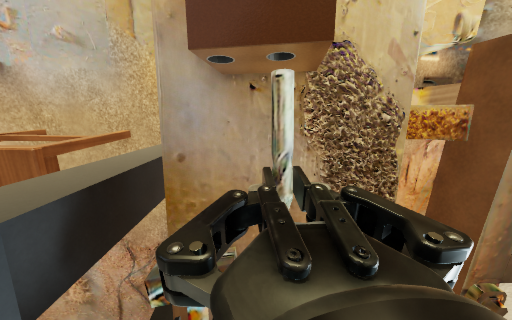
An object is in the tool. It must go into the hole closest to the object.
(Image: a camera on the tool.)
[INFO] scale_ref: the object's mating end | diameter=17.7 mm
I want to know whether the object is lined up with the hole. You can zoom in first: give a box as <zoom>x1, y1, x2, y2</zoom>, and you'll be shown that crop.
<zoom>210, 20, 340, 150</zoom>
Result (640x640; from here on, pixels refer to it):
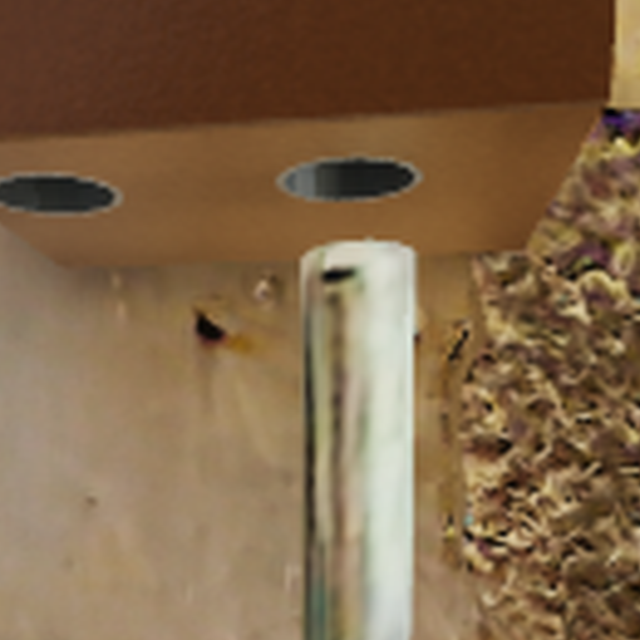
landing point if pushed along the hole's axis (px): (359, 181)
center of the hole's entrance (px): (348, 180)

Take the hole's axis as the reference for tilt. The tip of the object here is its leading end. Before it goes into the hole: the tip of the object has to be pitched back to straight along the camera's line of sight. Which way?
Toward the lens
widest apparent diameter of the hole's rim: 131 px
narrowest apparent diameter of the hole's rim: 40 px
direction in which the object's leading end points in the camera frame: [-0.01, -0.99, -0.12]
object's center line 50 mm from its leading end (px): (356, 577)

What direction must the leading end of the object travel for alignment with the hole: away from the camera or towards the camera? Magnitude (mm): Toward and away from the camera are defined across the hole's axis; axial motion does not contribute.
Hard to tell from this view: somewhere between 7.0 mm towards and 4.0 mm away. I'd look again from closer, or from another side.
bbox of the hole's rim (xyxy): [284, 159, 414, 199]
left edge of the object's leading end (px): (300, 261)

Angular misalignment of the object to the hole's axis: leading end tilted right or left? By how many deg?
left, 0.8°

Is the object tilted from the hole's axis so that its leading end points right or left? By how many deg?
left, 0.8°
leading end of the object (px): (358, 258)
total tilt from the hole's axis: 4.1°
